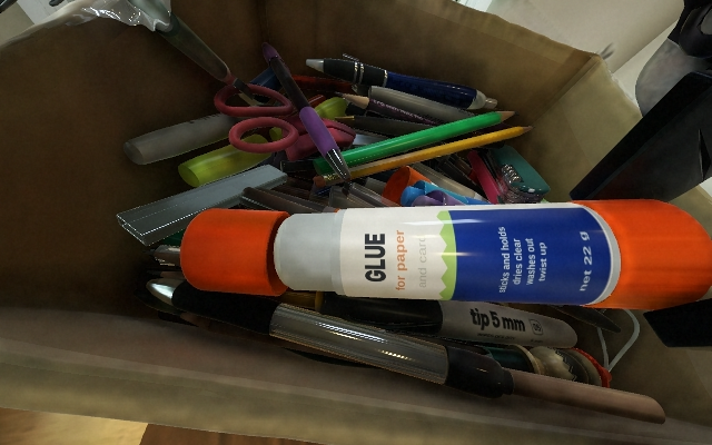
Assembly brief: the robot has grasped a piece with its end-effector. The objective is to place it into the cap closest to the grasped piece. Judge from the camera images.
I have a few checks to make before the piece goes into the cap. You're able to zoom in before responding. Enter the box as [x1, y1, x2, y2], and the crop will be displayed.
[170, 25, 590, 445]
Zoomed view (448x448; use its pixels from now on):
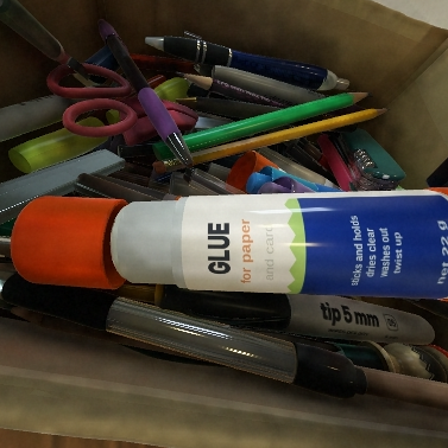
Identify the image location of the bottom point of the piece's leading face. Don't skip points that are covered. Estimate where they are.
(126, 278)
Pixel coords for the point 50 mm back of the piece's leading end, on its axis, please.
(301, 237)
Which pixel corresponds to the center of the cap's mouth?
(121, 243)
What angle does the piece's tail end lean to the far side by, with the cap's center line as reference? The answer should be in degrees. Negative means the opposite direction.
-7
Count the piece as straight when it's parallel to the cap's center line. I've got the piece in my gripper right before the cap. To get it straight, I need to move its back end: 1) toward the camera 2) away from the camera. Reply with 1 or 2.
2
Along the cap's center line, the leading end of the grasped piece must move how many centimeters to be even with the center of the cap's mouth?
0.24 cm
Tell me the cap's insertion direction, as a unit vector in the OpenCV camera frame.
[-1.00, -0.03, 0.07]
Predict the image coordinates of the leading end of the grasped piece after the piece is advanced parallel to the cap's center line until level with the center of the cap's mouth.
(120, 241)
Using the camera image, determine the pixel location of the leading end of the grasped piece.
(127, 241)
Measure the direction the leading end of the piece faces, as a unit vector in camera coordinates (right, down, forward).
[-0.98, 0.04, 0.19]
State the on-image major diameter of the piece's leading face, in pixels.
74 px
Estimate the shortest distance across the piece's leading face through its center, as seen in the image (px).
35 px
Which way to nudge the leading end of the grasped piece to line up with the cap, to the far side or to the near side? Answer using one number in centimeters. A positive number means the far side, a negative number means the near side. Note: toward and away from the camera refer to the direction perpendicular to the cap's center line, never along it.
0.14
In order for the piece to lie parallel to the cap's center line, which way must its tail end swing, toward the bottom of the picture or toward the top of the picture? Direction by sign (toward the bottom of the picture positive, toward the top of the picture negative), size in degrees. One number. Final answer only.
3
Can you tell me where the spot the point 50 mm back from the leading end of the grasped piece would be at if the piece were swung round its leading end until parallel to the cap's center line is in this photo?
(295, 247)
